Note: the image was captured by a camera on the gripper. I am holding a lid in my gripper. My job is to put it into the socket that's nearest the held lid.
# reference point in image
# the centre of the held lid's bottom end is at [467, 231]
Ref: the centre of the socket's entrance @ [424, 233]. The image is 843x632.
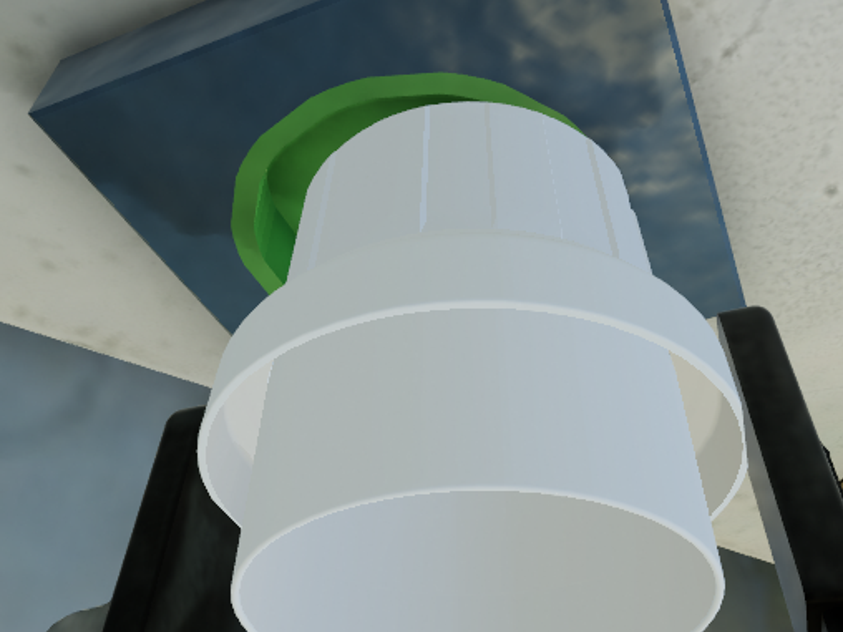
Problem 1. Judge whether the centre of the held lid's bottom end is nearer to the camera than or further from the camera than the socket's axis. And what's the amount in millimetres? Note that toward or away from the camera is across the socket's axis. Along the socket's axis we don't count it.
nearer, 3.3 mm
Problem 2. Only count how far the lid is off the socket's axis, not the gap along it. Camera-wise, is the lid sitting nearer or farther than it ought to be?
nearer
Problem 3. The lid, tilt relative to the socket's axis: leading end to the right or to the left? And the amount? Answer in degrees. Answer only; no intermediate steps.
right, 1 deg
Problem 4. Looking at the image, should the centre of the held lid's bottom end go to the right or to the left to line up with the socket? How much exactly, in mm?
left, 7.6 mm
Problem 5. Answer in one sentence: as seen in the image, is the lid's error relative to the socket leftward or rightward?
Its error is rightward.
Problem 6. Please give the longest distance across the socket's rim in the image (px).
341 px
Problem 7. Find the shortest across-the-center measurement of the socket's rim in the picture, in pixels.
245 px
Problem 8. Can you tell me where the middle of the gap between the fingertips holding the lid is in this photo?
[469, 351]
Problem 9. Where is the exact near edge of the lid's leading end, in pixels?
[467, 96]
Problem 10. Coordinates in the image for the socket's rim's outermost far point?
[429, 340]
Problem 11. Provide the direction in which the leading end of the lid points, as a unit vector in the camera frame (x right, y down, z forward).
[-0.01, -0.66, 0.75]
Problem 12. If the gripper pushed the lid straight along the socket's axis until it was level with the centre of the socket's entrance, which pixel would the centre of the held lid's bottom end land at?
[466, 219]
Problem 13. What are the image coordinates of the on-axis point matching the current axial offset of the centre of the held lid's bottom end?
[424, 245]
